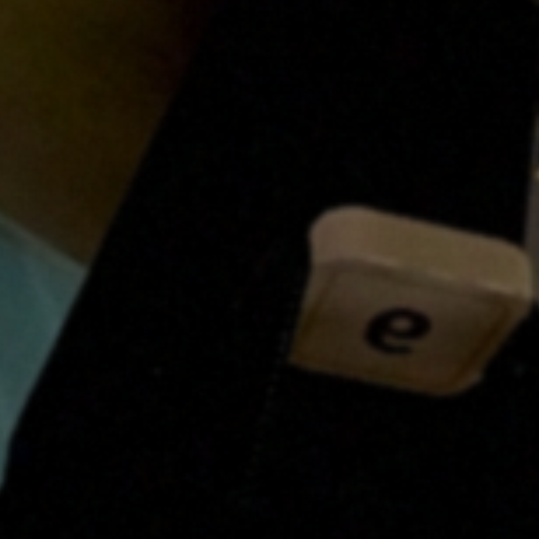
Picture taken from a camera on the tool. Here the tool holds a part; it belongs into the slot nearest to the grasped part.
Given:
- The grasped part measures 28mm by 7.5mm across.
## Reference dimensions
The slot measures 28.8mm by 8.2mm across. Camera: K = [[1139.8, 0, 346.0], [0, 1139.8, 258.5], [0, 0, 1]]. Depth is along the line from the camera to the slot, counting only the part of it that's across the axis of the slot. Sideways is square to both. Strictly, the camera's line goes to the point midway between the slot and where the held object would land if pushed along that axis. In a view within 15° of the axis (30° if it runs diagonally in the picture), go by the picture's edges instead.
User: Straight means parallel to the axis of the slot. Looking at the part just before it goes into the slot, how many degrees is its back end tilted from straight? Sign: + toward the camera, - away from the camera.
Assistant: +8°
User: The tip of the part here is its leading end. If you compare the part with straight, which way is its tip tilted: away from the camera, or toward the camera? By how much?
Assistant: Away from the camera, 8 degrees
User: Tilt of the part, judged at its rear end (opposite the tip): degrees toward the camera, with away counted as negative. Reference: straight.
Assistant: 8°
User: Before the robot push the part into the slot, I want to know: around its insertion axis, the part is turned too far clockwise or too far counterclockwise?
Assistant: Too far counterclockwise
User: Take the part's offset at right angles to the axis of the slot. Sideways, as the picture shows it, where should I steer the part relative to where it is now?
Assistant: Further right
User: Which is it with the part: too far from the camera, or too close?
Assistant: Too far from the camera, 2.0 mm.
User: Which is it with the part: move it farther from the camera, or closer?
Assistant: Move it closer to the camera, 2.0 mm.
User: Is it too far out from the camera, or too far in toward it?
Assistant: Too far out from the camera, 2.0 mm.
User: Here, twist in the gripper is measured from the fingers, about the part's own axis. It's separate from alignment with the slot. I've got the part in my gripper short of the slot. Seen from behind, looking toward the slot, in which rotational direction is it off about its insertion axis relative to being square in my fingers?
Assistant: Counter-clockwise
